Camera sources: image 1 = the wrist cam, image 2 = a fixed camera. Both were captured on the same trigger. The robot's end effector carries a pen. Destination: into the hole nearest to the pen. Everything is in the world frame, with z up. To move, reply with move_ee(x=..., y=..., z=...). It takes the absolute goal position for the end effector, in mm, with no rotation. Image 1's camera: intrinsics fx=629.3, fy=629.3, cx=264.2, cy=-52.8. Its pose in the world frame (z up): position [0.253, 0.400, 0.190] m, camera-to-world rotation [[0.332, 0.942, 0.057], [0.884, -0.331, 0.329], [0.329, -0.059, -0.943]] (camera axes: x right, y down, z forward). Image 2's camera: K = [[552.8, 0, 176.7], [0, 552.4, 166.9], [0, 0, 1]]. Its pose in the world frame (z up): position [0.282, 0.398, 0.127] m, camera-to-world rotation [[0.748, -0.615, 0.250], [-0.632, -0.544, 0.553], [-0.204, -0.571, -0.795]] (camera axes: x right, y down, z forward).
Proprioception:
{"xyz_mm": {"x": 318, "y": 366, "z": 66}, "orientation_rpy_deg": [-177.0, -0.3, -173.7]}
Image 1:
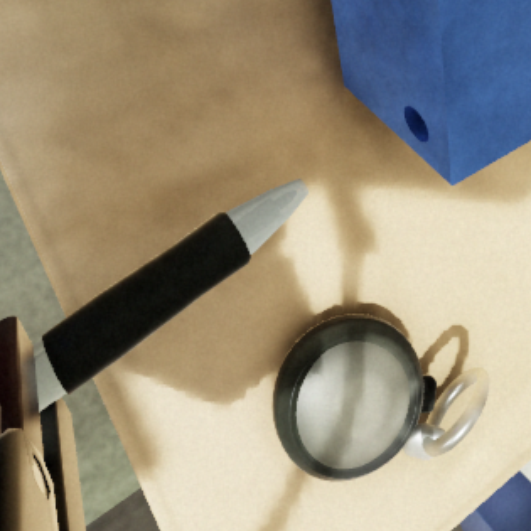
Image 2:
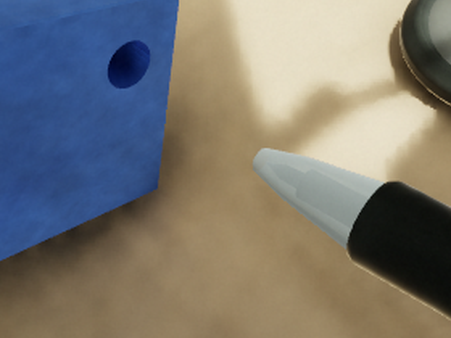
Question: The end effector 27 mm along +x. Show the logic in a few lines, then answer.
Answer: Now at {"x": 318, "y": 366, "z": 66}
Move by {"x": 27, "y": 0, "z": 0}
x: 318 + 27 = 345
y: 366 + 0 = 366
z: 66 + 0 = 66
So: move_ee(x=345, y=366, z=66)
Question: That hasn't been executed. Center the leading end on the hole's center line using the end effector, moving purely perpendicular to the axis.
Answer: move_ee(x=317, y=366, z=67)
